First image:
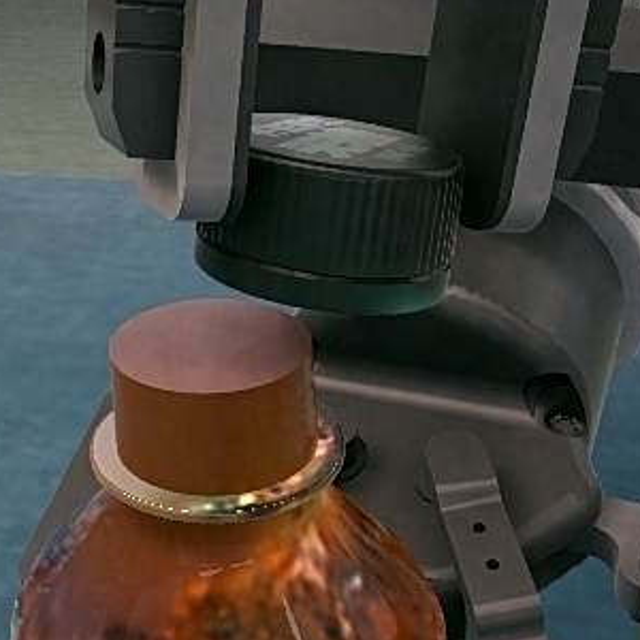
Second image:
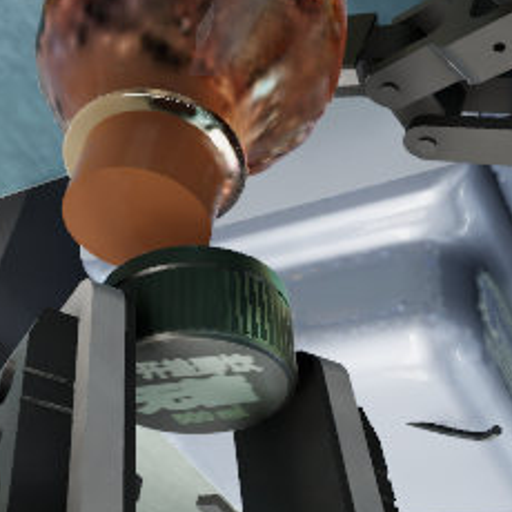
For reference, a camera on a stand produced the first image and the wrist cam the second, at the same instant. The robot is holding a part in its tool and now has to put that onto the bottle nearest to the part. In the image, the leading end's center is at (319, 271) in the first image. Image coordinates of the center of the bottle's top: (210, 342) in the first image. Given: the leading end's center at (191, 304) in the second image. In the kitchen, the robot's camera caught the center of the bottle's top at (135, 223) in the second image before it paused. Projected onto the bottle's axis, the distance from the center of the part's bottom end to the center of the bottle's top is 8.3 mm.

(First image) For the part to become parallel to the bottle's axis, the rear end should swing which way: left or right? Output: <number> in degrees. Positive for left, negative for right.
7.8
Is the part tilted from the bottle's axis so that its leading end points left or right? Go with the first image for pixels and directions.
left
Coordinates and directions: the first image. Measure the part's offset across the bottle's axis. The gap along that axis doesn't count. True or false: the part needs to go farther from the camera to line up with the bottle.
False
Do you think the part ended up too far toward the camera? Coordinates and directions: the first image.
No
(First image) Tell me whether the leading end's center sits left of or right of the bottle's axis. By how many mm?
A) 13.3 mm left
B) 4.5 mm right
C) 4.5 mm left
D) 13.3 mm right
D
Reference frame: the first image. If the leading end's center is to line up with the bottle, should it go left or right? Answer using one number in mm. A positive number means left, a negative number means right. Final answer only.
13.3
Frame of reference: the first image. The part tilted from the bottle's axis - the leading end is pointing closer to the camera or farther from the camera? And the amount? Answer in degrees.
closer, 6.6 deg
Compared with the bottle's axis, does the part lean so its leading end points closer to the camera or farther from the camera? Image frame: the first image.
closer
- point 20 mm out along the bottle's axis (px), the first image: (205, 186)
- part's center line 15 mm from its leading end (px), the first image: (338, 147)
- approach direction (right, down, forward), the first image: [0.02, 0.86, 0.52]
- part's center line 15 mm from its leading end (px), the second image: (194, 387)
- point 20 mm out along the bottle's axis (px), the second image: (109, 322)
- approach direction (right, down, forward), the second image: [0.23, -0.71, 0.67]
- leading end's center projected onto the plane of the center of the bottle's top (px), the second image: (198, 265)
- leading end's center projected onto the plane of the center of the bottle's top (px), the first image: (318, 332)
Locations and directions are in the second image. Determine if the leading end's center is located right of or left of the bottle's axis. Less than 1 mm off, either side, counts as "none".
right
